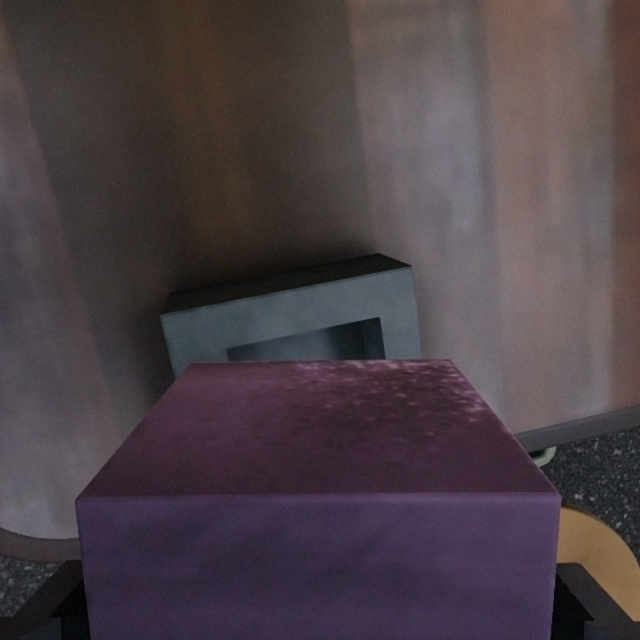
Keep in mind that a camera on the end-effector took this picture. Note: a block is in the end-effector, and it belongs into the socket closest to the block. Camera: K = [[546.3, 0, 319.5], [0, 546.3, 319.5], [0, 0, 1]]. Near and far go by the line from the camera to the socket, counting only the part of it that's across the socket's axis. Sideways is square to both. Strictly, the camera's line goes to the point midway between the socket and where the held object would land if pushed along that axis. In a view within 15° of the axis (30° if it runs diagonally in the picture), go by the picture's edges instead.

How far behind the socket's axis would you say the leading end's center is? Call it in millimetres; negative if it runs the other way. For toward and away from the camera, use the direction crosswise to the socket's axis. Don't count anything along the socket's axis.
-15

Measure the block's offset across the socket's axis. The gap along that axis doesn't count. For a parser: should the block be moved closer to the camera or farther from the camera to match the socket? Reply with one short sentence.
It should be moved farther from the camera.
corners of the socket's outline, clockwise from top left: (221, 349), (380, 316), (399, 459), (253, 495)
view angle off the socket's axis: 24°
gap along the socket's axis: 67 mm

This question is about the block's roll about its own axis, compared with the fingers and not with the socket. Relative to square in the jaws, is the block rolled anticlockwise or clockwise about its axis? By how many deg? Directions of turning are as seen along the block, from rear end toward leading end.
anticlockwise, 1°

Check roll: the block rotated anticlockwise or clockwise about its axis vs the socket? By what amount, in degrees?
clockwise, 8°

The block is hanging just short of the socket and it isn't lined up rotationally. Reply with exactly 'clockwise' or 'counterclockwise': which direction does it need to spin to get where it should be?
counterclockwise
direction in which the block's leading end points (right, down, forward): [0.01, -0.21, 0.98]

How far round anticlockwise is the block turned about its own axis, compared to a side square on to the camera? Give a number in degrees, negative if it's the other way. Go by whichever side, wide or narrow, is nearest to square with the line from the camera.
2
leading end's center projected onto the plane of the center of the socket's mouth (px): (283, 373)
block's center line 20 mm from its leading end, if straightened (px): (344, 543)
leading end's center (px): (322, 480)
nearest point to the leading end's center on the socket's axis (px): (371, 530)
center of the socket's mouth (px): (315, 407)

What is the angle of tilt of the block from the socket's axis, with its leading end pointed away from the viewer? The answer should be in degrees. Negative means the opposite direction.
5

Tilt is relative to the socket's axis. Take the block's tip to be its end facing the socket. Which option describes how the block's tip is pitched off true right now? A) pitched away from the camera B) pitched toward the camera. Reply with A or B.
A

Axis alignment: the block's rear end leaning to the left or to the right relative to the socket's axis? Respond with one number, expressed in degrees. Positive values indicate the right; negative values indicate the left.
-10
